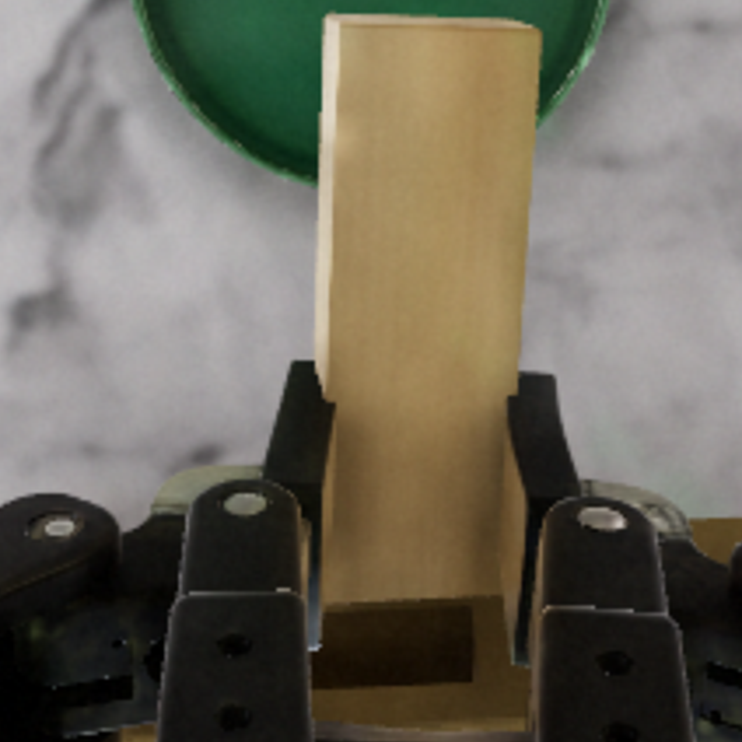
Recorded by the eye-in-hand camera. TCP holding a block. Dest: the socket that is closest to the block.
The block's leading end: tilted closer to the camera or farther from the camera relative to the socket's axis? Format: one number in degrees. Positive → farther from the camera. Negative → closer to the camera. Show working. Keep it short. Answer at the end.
If it were straight, the block would be seen about 53° from end-on
It's seen about 62° from end-on
Its tail end leans 62 - 53 = 9° farther from the camera, so its leading end points closer to the camera
Final answer: -9

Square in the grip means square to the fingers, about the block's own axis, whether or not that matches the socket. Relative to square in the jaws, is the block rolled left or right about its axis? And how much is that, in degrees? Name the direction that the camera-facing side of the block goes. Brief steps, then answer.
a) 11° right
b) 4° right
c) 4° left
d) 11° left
Across its leading end, its midline runs from (312, 578) to (491, 570)
Square in the fingers, that would run from (312, 570) to (494, 578)
So it's rolled about 11° right
Final answer: a

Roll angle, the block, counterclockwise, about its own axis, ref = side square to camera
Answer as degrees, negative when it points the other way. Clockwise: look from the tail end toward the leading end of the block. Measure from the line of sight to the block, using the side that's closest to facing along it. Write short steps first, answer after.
Across its leading end, its midline runs from (312, 578) to (491, 570)
Square to the camera, that would run from (312, 569) to (494, 579)
So it's rolled about 12° counterclockwise
Final answer: +12

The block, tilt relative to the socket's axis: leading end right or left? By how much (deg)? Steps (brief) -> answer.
Leading end at (403, 574)
50 mm back along its center line: (420, 220)
If it were straight, that would be at (389, 240)
The difference has a component of 33.8 px right
At about 7.91 px/mm, that's 33.8 / 7.91 = 4.3 mm
Its tail end leans asin(4.3 / 50) = 5° that way, so its leading end points left
Final answer: Left, 5°

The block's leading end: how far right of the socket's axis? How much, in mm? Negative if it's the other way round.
+3.5

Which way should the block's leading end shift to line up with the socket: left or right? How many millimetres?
Left, 3.5 mm

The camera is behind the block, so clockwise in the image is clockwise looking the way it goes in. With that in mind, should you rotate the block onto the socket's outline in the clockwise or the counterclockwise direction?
Rotate it in the clockwise direction.

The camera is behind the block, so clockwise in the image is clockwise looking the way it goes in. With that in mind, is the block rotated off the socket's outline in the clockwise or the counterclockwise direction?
It's rotated off in the counterclockwise direction.

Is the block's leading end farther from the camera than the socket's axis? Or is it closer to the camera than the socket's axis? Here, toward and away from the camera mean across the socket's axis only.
Farther

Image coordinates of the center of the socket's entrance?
(381, 646)

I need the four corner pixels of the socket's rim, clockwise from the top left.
(289, 613), (472, 605), (480, 682), (282, 691)

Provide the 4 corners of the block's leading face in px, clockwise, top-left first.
(306, 553), (479, 546), (504, 596), (318, 606)

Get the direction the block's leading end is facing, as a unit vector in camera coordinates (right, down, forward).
[-0.05, 0.97, 0.22]

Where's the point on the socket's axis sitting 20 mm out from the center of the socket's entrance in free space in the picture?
(375, 525)

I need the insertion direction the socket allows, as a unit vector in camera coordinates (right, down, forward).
[0.03, 0.93, 0.38]

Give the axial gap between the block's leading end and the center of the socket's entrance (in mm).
10.1 mm

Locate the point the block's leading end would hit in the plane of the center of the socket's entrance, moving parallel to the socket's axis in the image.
(405, 633)

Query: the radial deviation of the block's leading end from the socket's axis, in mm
4.2 mm
